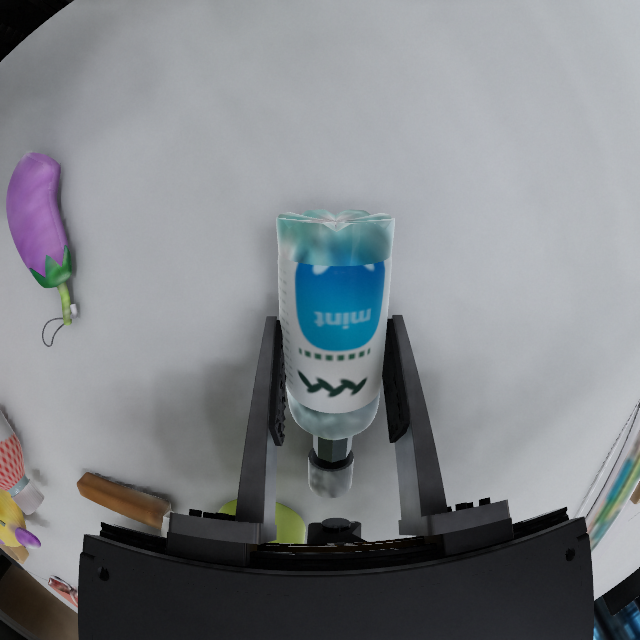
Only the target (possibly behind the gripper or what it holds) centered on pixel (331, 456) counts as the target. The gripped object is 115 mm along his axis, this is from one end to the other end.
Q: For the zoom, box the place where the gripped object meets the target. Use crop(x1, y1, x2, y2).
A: crop(220, 320, 410, 510)
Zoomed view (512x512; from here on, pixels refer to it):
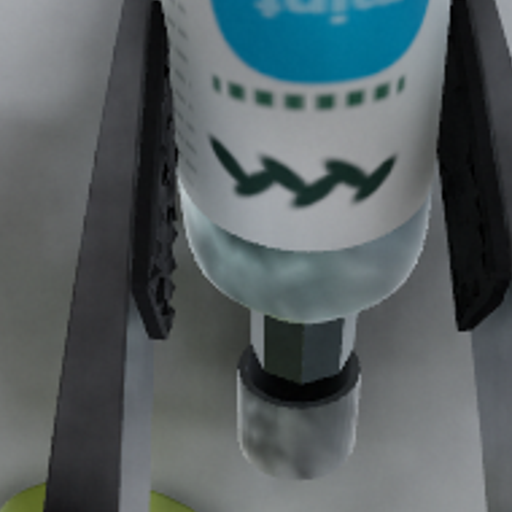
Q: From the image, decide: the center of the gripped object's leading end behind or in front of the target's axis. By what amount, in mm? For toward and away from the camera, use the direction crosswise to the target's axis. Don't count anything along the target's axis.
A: In front, 1.9 mm
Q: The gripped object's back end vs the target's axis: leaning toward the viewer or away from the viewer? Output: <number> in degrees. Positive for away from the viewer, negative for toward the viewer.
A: -9
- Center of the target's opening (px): (299, 366)
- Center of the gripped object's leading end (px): (302, 345)
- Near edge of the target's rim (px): (297, 402)
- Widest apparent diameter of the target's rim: 104 px
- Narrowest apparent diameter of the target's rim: 68 px
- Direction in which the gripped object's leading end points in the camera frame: [0.01, 0.90, 0.44]
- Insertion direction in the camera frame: [-0.01, 0.96, 0.30]
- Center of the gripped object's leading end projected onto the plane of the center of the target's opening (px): (301, 373)
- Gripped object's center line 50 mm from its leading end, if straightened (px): (310, 114)
